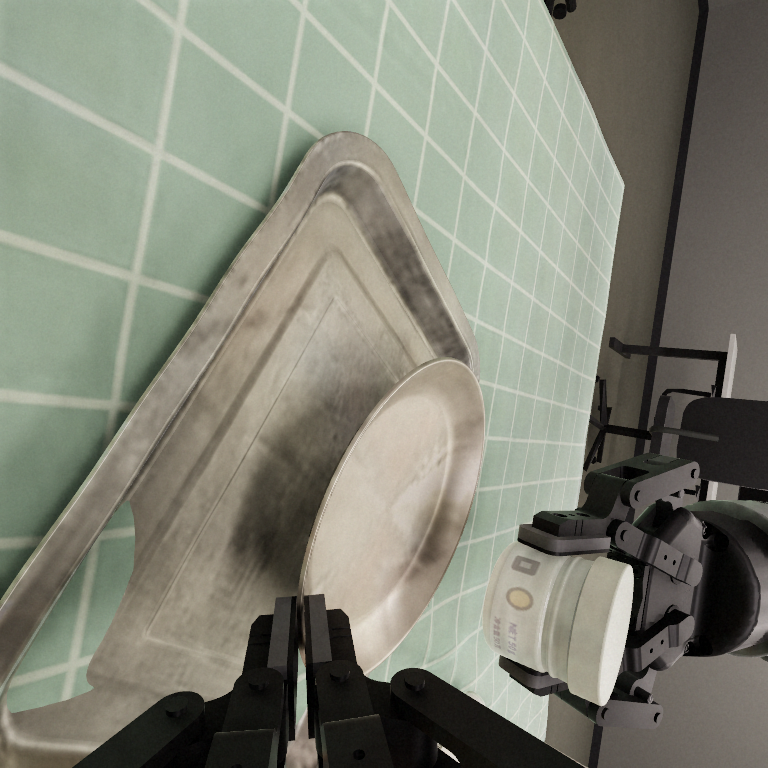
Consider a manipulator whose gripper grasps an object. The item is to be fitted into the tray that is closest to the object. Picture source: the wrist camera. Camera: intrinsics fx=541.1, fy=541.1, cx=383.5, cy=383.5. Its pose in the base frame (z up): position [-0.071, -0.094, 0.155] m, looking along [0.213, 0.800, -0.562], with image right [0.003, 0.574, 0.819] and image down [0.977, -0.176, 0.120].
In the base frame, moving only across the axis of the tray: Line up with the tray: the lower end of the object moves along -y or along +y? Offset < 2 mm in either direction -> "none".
-y

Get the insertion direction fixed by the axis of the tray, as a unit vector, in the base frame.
[0.00, 0.00, -1.00]

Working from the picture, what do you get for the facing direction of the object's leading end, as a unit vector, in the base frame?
[-0.14, -0.02, -0.99]

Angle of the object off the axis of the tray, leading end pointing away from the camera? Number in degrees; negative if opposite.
-5

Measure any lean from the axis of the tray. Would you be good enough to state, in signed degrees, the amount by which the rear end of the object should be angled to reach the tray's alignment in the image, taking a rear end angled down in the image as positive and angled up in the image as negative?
-7°

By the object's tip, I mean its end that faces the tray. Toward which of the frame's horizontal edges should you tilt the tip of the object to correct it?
Toward the bottom edge

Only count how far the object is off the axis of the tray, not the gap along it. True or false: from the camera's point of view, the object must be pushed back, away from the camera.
False

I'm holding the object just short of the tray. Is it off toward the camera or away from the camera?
It's off away from the camera.
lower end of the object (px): (388, 507)
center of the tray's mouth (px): (328, 490)
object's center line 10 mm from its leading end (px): (408, 516)
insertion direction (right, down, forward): [-0.82, -0.12, 0.56]
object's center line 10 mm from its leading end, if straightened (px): (408, 513)
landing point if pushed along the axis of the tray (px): (359, 499)
